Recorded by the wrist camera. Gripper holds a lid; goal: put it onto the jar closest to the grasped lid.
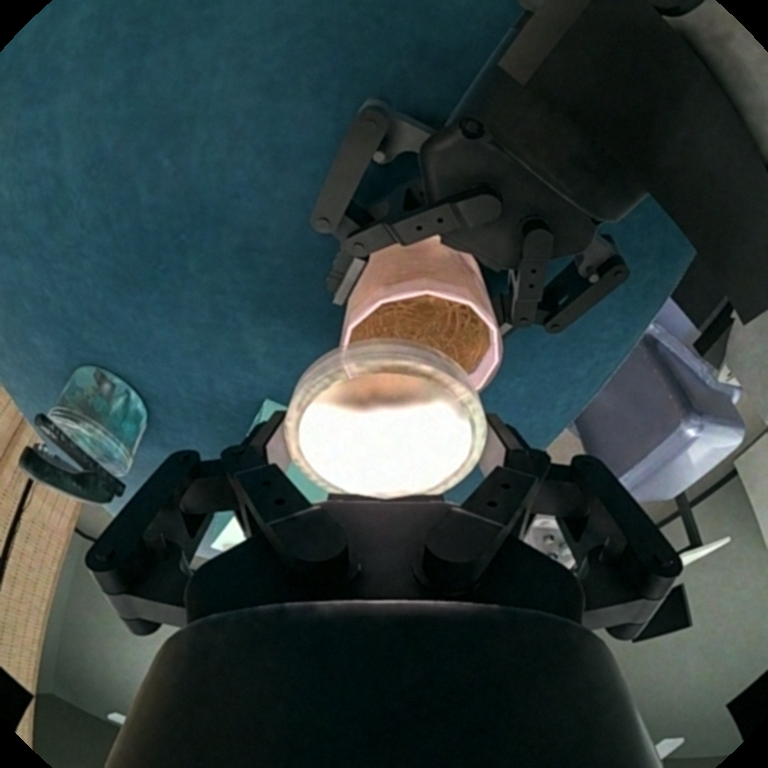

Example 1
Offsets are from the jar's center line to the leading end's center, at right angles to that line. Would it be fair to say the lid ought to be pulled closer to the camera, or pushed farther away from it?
pulled

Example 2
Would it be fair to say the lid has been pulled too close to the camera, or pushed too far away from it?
pushed

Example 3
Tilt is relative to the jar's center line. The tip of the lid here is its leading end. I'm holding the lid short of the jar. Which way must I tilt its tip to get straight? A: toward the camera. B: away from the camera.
A

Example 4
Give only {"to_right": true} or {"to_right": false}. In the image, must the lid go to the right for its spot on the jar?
{"to_right": true}
